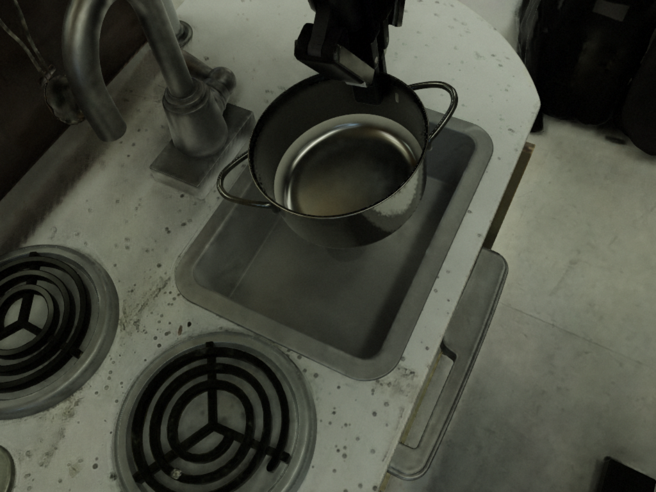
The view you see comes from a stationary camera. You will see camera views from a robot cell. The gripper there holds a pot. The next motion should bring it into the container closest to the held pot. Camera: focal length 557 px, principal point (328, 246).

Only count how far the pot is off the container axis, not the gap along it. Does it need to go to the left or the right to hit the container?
left
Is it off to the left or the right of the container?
right
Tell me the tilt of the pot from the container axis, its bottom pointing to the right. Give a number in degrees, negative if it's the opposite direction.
10
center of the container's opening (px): (342, 203)
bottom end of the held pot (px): (351, 186)
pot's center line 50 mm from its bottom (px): (338, 147)
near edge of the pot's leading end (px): (354, 245)
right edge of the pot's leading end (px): (419, 177)
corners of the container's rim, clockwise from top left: (318, 83), (480, 137), (374, 365), (185, 278)
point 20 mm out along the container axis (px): (341, 189)
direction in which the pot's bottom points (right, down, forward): [0.22, 0.46, 0.86]
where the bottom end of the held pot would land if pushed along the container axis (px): (352, 203)
